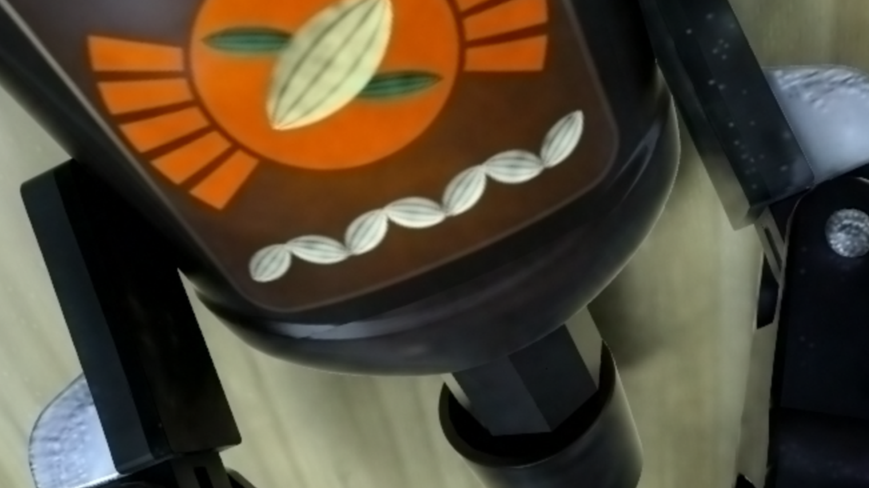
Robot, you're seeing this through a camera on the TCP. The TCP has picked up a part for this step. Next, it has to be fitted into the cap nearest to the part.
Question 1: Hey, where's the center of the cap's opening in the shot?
(523, 386)

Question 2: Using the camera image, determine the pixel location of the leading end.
(529, 370)

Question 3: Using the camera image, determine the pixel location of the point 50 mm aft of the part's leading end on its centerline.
(412, 165)

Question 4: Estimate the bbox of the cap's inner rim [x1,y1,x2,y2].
[449, 323, 603, 456]

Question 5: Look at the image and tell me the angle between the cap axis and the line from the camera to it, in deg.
41.1°

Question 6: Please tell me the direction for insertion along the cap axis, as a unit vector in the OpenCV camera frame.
[0.36, 0.67, 0.65]

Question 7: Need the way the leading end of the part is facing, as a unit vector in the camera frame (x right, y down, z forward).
[0.37, 0.63, 0.68]

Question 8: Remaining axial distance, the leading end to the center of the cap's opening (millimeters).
3.2 mm

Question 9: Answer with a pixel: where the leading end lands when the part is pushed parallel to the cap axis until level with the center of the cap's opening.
(535, 381)

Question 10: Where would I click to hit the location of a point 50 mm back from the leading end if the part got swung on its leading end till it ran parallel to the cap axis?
(415, 153)

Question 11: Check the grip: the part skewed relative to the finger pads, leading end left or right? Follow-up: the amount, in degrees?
Right, 0.6°

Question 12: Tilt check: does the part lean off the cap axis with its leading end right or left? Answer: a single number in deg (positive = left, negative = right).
-1.3

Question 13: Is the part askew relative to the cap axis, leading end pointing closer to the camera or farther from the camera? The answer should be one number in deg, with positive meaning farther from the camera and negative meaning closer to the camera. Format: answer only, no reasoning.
2.4
